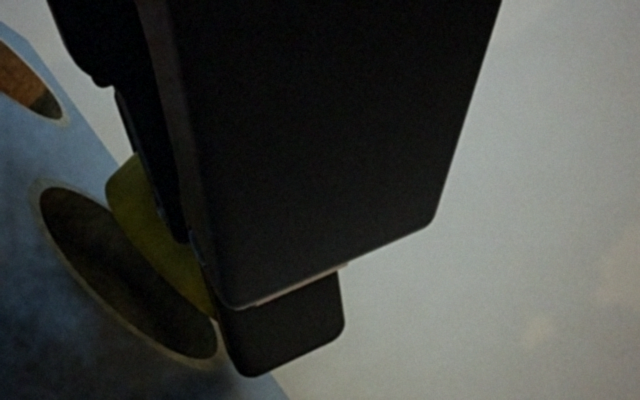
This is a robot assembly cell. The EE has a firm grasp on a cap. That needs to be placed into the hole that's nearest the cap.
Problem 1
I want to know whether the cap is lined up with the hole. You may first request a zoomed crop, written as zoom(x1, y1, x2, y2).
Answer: zoom(0, 20, 380, 400)
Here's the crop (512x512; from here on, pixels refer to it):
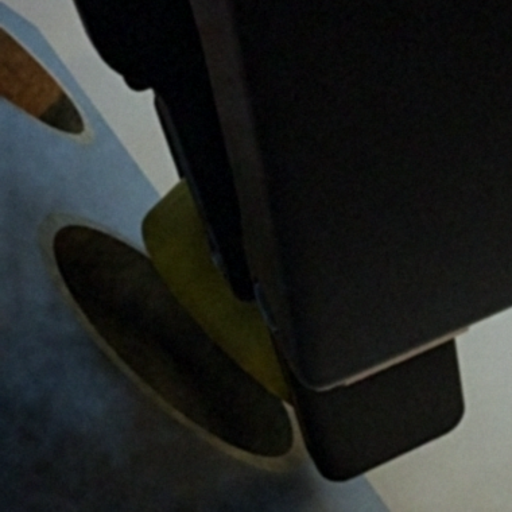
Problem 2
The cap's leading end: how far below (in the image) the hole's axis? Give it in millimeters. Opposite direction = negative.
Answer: 4.9
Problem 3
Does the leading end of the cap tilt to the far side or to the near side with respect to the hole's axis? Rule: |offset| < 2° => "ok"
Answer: ok
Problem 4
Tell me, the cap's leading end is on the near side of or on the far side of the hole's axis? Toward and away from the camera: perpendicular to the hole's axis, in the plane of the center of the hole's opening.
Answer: Far side
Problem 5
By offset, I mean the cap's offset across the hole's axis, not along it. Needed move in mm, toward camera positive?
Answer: 7.8 mm
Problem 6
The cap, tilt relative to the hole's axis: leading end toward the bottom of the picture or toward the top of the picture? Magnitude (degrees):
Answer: 0°
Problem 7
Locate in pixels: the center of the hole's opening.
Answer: (181, 337)
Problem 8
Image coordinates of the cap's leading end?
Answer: (246, 323)
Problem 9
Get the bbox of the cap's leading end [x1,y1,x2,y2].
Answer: [135, 218, 346, 433]
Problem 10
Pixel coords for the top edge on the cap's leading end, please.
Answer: (142, 219)
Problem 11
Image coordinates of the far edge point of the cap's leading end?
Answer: (266, 300)
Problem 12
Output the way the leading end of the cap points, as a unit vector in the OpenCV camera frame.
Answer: [-0.73, 0.69, 0.04]
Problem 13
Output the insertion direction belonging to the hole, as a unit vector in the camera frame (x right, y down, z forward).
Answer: [-0.72, 0.69, 0.04]
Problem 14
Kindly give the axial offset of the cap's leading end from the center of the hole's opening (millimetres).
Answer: 5.8 mm
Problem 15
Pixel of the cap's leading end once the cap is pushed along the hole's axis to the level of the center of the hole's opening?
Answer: (217, 350)
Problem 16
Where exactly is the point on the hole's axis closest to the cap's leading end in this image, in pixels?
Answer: (211, 308)
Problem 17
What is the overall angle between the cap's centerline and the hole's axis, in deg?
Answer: 0°
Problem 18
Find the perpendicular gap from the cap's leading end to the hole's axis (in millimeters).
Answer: 9.2 mm
